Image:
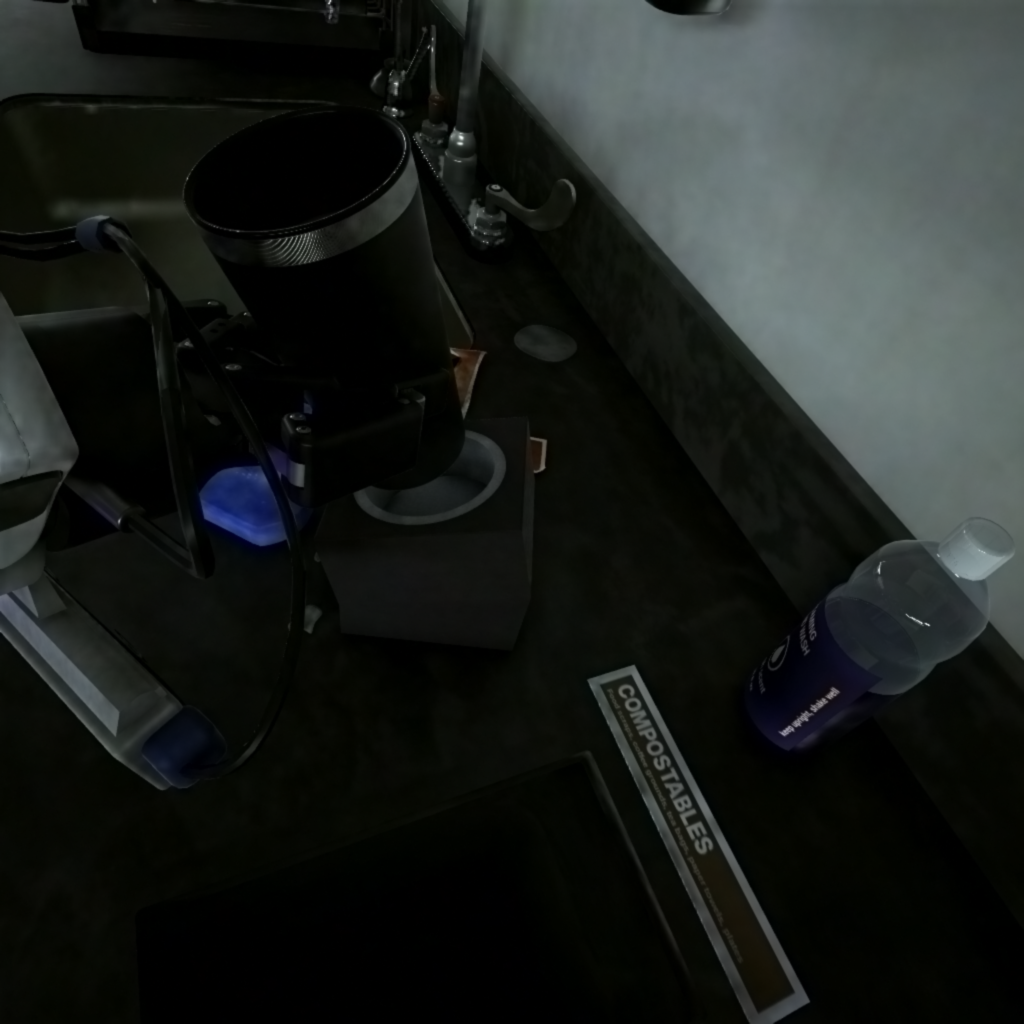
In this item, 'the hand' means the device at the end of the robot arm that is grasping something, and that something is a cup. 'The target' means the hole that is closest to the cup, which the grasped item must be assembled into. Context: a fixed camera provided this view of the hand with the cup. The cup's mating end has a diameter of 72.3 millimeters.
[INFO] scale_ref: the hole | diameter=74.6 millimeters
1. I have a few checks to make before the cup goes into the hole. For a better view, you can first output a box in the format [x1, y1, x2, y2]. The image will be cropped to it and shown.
[10, 0, 580, 570]
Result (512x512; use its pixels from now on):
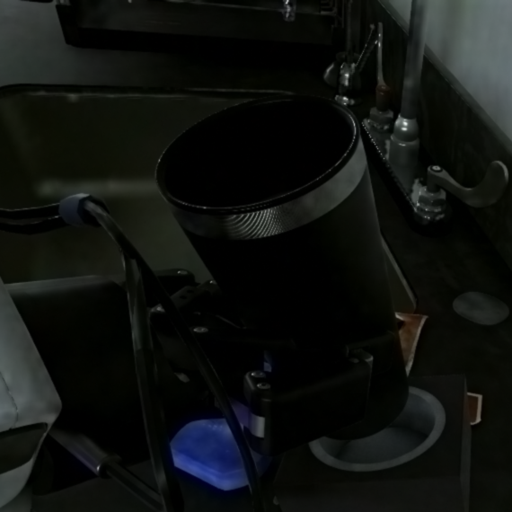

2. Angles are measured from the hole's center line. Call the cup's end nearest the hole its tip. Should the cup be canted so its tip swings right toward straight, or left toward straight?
Left

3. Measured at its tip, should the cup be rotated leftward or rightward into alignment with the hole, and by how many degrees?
Leftward, 5°

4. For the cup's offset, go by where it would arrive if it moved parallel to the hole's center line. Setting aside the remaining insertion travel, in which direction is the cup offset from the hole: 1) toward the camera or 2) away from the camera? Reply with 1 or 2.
2

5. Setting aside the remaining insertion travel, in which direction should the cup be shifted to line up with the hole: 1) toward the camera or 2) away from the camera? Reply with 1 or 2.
1

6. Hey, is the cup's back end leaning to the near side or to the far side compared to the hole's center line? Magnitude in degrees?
Near side, 14°

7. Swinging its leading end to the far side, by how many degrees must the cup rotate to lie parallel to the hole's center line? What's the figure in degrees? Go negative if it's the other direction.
-14

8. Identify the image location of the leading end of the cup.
(356, 398)

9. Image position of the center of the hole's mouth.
(376, 424)

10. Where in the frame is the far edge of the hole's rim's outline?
(368, 392)

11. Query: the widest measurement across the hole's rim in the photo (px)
119 px

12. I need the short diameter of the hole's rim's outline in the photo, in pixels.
70 px

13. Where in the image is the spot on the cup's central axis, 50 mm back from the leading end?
(334, 342)

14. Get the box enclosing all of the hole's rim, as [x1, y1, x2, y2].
[318, 390, 435, 463]

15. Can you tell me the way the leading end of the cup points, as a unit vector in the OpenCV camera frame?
[0.12, 0.55, 0.82]

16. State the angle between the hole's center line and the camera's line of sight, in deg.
54°

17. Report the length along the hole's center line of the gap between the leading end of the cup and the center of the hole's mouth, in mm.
11.8 mm

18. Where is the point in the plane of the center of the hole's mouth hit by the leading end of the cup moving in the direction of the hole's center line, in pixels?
(360, 413)

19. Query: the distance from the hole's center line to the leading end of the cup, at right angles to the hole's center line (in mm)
17.9 mm
